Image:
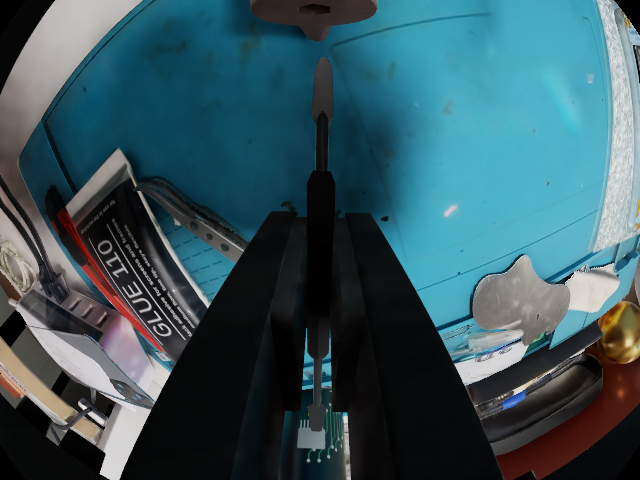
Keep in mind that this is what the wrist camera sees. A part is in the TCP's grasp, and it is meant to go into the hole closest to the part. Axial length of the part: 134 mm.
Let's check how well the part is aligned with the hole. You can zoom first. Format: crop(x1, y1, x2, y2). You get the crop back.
crop(200, 0, 400, 200)
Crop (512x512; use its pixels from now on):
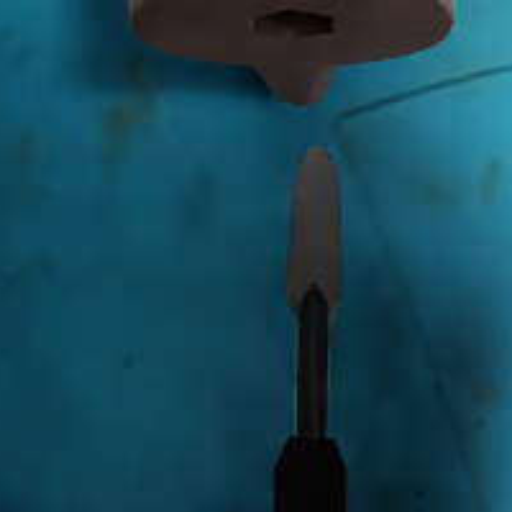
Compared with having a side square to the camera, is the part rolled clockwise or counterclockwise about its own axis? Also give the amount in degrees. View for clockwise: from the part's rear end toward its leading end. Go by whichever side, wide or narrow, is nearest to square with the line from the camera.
Counterclockwise, 0.5°
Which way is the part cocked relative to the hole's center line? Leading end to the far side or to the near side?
Far side
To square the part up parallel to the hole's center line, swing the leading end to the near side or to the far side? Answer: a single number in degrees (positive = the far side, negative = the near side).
-10.5
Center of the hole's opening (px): (291, 25)
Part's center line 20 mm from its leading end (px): (312, 350)
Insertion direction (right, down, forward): [0.00, -0.87, -0.49]
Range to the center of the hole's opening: 6.9 cm
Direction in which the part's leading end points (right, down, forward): [0.02, -0.95, -0.32]
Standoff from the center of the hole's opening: 13 mm
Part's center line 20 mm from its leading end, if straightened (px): (315, 349)
